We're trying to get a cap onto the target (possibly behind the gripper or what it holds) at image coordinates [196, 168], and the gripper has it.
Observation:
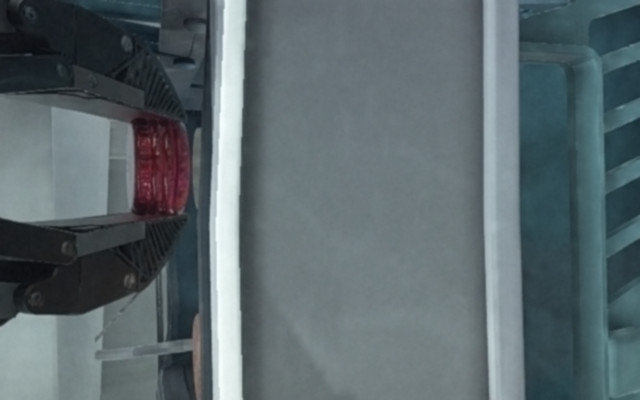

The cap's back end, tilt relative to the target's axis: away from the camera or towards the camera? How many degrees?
Towards, 7.1 degrees
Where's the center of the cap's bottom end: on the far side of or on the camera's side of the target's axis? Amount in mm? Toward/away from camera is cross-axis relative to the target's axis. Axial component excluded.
Can't tell exactly from this view: probably between 4 mm to the camera's side and 11 mm to the far side. I'd look again from closer, or from another side.
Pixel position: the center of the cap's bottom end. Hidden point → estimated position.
(180, 168)
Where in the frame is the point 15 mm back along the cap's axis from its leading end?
(141, 167)
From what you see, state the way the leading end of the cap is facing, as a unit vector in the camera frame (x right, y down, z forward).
[0.87, -0.01, 0.49]
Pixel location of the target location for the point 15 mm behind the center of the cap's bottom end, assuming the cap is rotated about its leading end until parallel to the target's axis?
(141, 167)
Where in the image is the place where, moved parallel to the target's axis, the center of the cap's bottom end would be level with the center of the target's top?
(196, 168)
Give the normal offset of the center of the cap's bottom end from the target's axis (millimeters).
1 mm
